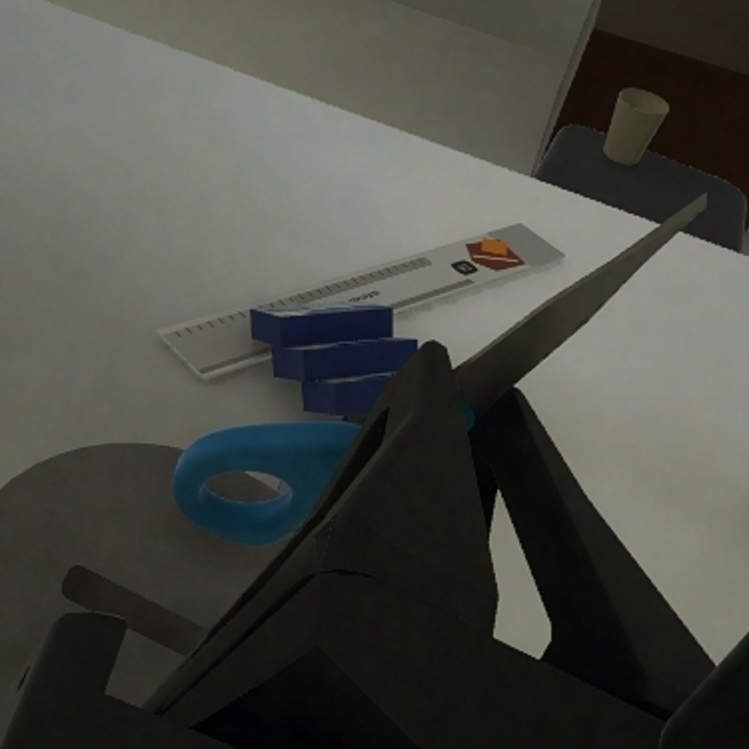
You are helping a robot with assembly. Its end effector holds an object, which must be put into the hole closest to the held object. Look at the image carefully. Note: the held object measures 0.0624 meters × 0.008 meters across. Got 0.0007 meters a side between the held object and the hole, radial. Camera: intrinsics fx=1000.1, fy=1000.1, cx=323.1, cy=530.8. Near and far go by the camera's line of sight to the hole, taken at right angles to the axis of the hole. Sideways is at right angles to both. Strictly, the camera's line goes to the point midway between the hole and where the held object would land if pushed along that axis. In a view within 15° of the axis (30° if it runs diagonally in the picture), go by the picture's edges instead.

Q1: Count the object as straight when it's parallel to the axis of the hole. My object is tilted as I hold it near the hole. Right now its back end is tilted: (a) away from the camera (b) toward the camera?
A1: b

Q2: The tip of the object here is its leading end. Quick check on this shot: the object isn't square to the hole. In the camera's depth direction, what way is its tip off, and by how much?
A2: Away from the camera, 11°

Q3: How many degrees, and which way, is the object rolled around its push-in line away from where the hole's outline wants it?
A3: 6° counterclockwise.

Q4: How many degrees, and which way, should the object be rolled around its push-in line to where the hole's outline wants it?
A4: 6° clockwise.

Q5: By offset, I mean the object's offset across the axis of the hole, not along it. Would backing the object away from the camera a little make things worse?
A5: Yes

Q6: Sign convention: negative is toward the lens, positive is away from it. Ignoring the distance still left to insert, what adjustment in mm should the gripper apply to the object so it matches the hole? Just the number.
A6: -26.6

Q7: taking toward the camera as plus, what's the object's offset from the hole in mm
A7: -26.6 mm
